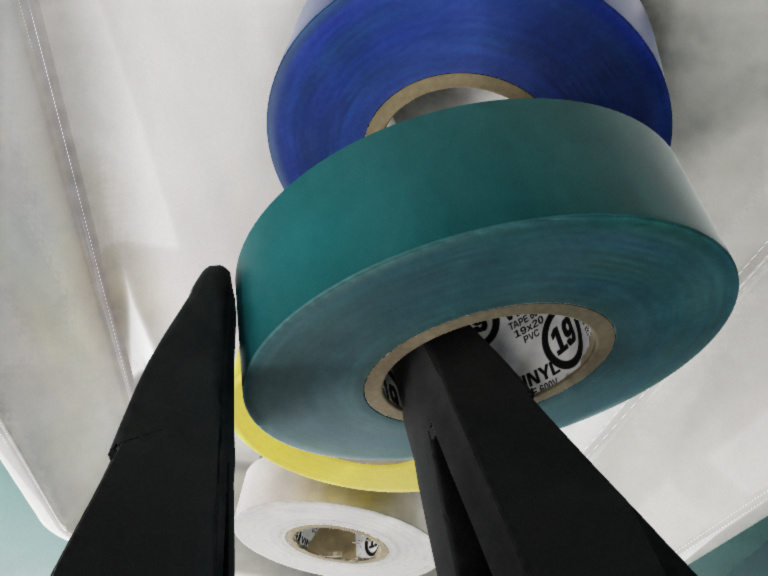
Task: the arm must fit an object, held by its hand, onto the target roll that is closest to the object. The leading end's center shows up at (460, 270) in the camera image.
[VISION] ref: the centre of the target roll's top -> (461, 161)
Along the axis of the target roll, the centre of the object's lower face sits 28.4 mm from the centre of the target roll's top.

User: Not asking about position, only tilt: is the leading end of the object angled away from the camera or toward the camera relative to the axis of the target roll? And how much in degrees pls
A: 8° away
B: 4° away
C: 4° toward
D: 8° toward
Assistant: D
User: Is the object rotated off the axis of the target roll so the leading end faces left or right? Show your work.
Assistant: Leading end at (460, 270)
10 mm back along its center line: (475, 322)
If it were straight, that would be at (457, 318)
The difference has a component of 18.3 px right
At about 6.47 px/mm, that's 18.3 / 6.47 = 2.8 mm
Its tail end leans asin(2.8 / 10) = 16° that way, so its leading end points left
So: Left
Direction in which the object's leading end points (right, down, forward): [-0.17, -0.83, 0.53]
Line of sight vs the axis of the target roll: 39°
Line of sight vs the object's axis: 58°
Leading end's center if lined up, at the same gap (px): (452, 272)
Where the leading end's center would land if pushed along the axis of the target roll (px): (467, 158)
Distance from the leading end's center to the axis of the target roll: 1.4 mm
